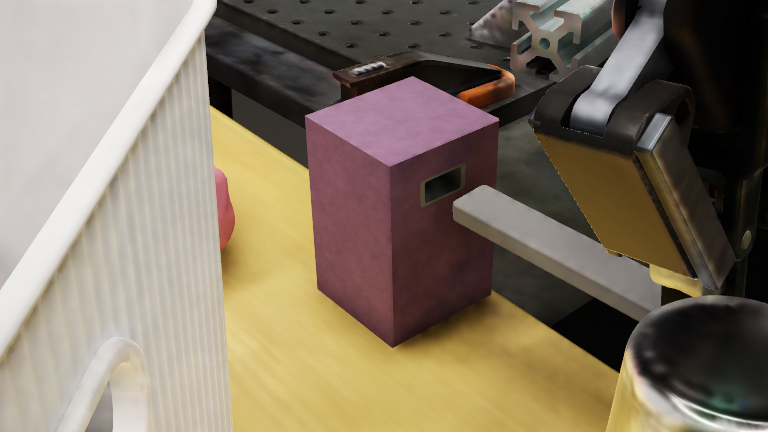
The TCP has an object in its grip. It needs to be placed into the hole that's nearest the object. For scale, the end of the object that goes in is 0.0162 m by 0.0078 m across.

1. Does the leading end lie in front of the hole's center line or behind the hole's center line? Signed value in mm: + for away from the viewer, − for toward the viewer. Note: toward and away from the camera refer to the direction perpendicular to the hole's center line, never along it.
2.4
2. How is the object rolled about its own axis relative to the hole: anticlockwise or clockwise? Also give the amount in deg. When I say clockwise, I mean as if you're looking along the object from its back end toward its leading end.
anticlockwise, 5°
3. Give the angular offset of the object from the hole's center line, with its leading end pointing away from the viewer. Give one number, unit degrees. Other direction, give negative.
-5
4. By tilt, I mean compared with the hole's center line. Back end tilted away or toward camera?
away
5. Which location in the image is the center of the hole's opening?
(443, 184)
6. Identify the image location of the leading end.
(465, 200)
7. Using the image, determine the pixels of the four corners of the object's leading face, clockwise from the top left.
(450, 202), (480, 182), (480, 199), (450, 220)
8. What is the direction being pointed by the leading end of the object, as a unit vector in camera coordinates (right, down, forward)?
[-0.70, -0.41, 0.59]
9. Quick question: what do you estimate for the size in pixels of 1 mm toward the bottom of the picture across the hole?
2.8
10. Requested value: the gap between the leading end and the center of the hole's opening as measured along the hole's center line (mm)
10.4 mm
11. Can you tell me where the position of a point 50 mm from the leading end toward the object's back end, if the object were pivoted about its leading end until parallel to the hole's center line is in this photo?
(573, 264)
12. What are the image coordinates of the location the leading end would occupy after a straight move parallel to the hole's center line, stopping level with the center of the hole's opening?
(445, 189)
